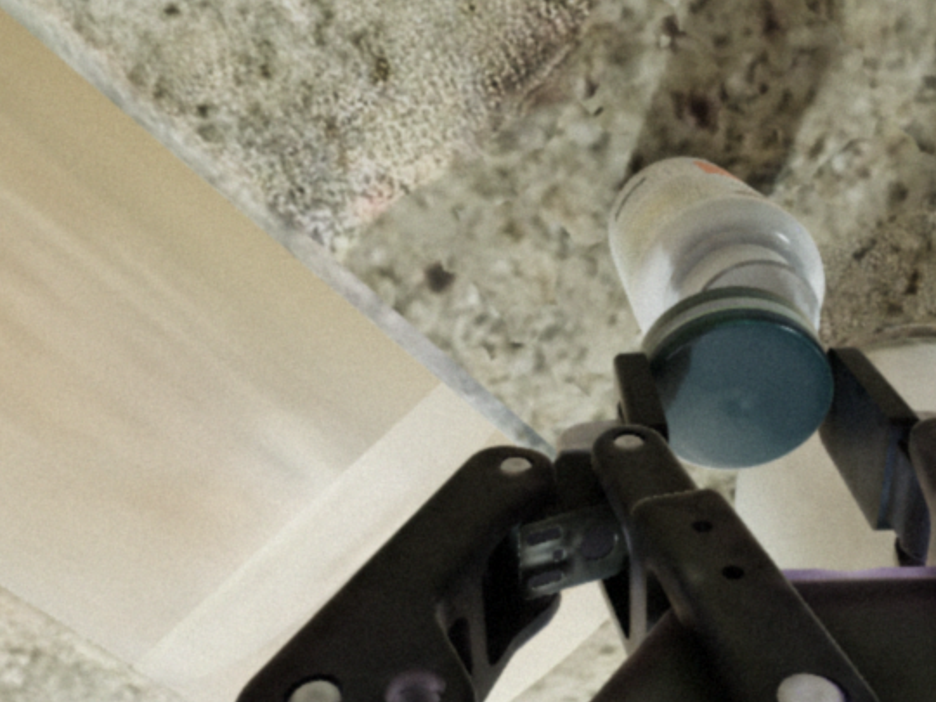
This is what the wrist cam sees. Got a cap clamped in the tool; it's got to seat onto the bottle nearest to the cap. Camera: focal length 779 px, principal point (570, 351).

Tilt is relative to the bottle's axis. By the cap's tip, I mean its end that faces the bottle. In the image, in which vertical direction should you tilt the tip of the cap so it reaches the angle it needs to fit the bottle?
Down

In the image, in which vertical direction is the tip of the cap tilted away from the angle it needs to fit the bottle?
Up

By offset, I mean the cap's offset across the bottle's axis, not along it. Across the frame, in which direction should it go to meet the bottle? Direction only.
right

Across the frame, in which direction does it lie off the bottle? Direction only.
left

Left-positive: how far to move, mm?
-9.5 mm

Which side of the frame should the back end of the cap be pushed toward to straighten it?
Right

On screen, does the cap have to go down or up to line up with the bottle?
Up

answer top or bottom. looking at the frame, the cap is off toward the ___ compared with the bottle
bottom
